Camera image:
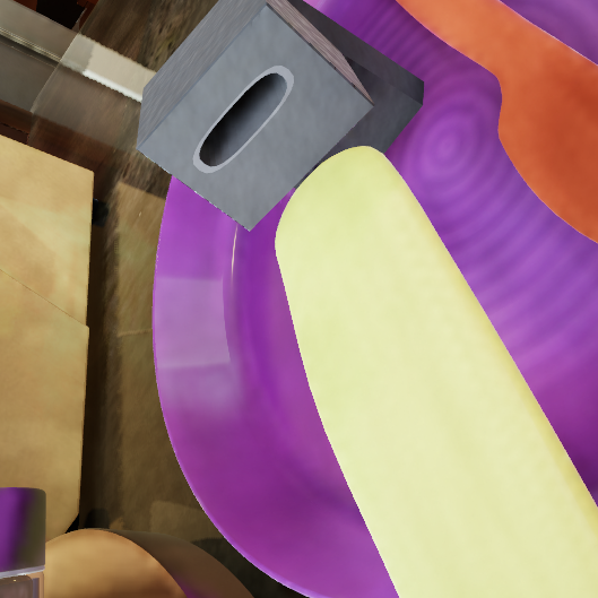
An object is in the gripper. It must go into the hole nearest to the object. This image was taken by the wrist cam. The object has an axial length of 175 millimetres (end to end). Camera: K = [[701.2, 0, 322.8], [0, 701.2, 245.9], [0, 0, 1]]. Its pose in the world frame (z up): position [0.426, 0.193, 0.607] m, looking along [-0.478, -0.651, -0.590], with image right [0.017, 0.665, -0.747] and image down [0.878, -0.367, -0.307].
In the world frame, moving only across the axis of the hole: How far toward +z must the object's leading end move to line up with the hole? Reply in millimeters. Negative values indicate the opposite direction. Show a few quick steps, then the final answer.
Move to the right ≈ -8.1 mm, along [-0.23, 0.72, -0.65]
Move away from the viewer ≈ 2.0 mm, along [0.45, -0.52, -0.73]
z: -8.1 × -0.65 + 2.0 × -0.73 = 3.8 mm
Answer: 3.8
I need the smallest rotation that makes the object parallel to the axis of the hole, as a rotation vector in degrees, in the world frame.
[2, -2, -2]
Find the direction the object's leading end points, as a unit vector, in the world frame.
[-0.85, -0.50, -0.16]
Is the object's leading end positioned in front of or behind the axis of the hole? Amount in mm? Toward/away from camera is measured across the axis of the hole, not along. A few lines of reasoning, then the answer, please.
Leading end at (313, 180), hole at (242, 121)
Gap along the axis ≈ 31.5 mm
Pushed straight in, it lands at (284, 98)
Its miss has a component of 10.9 px toward the viewer
Scale that way ≈ 5.45 px/mm
Offset = 10.9 / 5.45 = 2.0 mm
Answer: 2.0 mm in front
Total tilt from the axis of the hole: 3°
